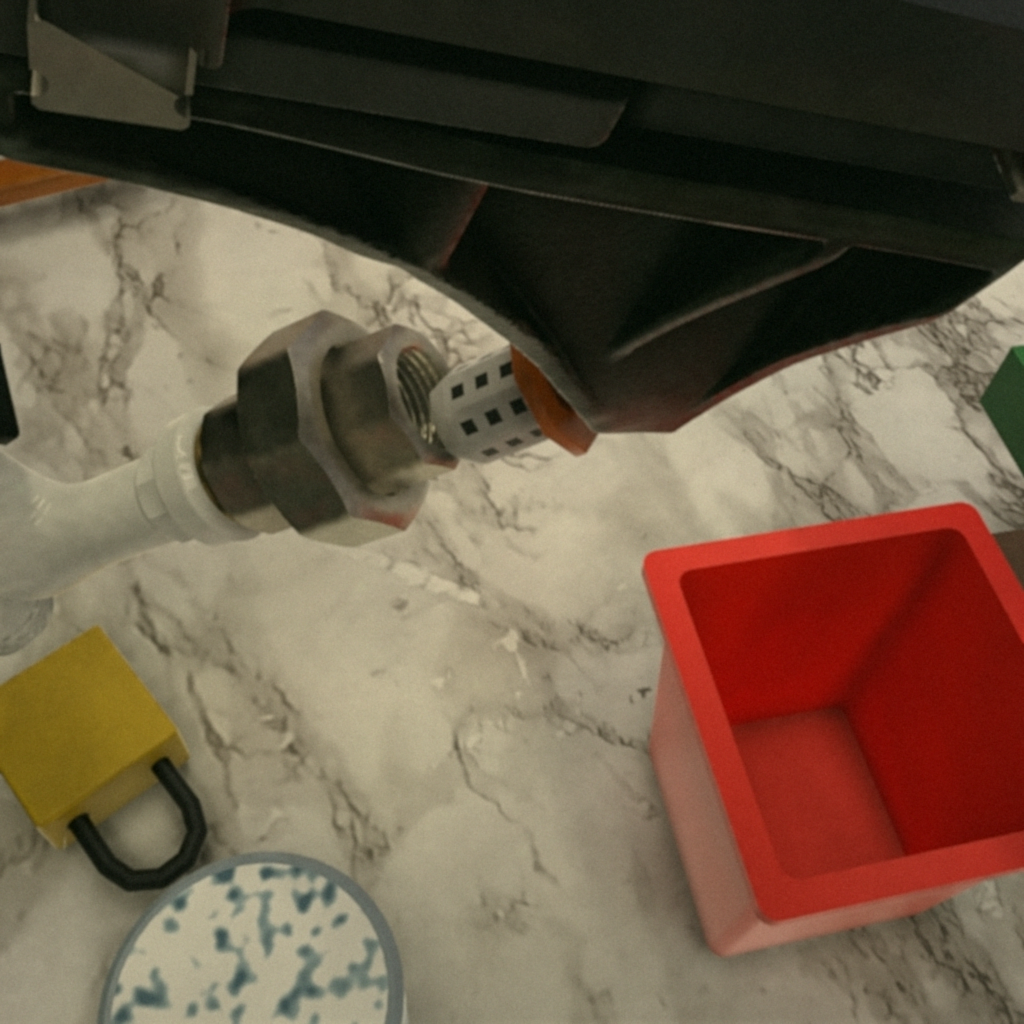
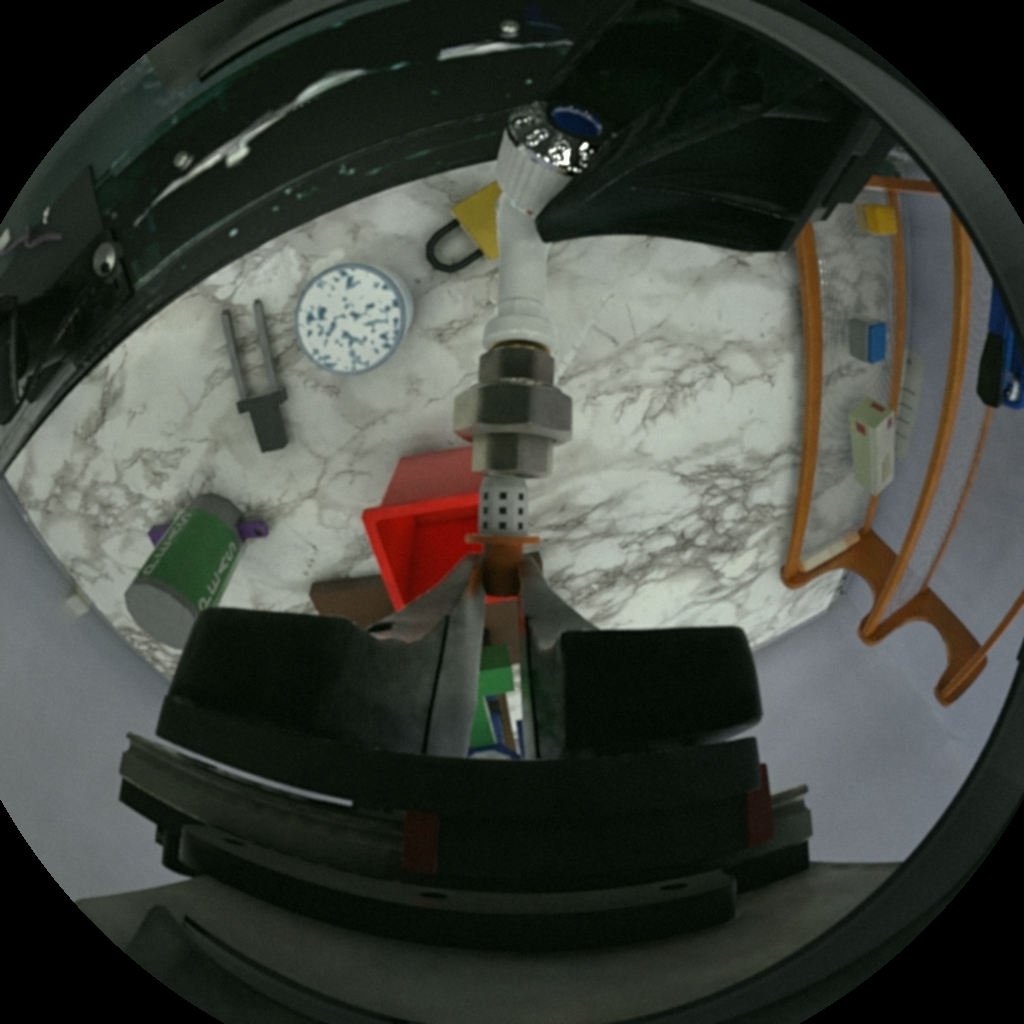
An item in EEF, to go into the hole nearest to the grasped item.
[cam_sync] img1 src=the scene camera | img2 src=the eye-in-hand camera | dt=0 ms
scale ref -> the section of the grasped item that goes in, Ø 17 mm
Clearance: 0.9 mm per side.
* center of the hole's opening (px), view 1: (429, 395)
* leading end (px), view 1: (453, 423)
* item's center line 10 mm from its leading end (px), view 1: (499, 403)
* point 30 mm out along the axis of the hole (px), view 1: (581, 337)
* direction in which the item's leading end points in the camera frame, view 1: [-0.83, 0.31, 0.46]
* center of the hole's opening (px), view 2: (512, 476)
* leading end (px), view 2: (504, 478)
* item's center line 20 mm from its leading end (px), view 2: (503, 534)
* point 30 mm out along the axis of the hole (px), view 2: (509, 563)
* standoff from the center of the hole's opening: 0.4 mm
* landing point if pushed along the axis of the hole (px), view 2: (504, 477)
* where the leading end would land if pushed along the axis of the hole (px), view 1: (451, 424)

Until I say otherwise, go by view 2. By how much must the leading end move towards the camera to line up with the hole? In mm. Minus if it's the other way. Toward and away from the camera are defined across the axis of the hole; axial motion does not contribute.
6.6

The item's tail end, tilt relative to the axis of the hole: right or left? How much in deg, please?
1.1° right

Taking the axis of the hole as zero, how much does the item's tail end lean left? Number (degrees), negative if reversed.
-1.1

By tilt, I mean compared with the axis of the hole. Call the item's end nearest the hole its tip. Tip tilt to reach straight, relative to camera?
3.2° toward the camera.

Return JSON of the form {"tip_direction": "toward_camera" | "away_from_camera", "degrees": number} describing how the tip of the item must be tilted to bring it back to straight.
{"tip_direction": "toward_camera", "degrees": 3.2}

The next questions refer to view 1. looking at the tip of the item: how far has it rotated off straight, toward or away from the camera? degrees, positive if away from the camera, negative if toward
+2.0°
